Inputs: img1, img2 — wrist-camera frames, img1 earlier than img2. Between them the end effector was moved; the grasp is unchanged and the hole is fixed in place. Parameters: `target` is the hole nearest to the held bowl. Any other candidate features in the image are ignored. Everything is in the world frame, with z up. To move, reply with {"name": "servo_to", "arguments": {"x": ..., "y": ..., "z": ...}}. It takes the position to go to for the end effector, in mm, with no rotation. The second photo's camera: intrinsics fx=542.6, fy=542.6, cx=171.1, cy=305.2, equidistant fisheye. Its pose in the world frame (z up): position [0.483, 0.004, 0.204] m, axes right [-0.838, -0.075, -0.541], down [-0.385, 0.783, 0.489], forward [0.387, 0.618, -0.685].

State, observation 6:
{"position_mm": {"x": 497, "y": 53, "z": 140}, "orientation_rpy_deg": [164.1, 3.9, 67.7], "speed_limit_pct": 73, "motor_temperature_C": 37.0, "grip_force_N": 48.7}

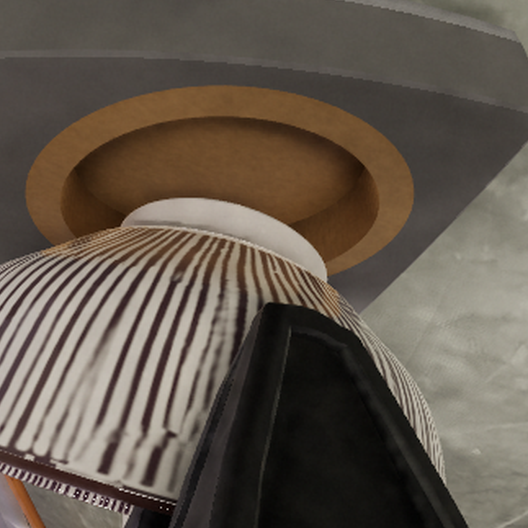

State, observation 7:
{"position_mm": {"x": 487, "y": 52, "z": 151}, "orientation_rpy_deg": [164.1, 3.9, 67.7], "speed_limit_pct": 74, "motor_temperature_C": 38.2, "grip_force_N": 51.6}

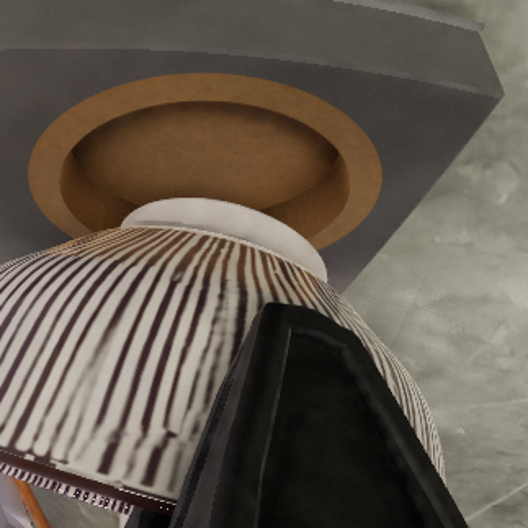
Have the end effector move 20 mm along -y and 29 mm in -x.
{"name": "servo_to", "arguments": {"x": 458, "y": 32, "z": 151}}
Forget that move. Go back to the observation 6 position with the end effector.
{"name": "servo_to", "arguments": {"x": 497, "y": 53, "z": 140}}
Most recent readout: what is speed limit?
74%
